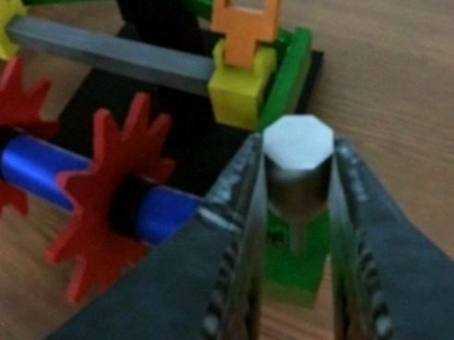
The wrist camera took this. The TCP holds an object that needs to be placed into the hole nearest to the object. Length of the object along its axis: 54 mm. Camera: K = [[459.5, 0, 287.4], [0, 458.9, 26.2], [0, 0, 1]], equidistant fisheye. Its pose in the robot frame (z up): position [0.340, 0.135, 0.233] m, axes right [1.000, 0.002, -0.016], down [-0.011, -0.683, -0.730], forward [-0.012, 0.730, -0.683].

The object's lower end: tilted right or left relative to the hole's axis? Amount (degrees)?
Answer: 0 deg

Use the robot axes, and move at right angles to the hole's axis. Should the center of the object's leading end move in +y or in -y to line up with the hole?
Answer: +y

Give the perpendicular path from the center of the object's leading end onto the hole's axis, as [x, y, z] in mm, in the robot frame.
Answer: [-6.1, 6.1, 0.0]

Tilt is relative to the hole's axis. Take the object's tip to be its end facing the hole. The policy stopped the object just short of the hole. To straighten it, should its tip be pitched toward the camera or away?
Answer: Its tip should be pitched away from the camera.

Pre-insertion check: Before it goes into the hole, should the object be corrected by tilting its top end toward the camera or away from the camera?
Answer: Its top end should be tilted 6° toward the camera.

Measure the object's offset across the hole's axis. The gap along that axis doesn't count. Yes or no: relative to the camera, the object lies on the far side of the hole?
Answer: No

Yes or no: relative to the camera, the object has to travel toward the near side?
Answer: No

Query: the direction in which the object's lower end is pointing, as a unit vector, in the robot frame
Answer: [0.00, -0.11, -0.99]

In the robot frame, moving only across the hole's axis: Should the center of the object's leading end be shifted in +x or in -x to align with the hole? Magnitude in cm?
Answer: 0.6 cm -x
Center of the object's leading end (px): (297,253)
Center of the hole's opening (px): (277,238)
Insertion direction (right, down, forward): [0.02, 0.73, 0.68]
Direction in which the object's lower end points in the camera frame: [0.01, 0.80, 0.60]
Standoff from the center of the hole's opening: 0.3 cm
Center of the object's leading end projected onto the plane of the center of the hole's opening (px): (297,256)
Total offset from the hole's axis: 0.9 cm
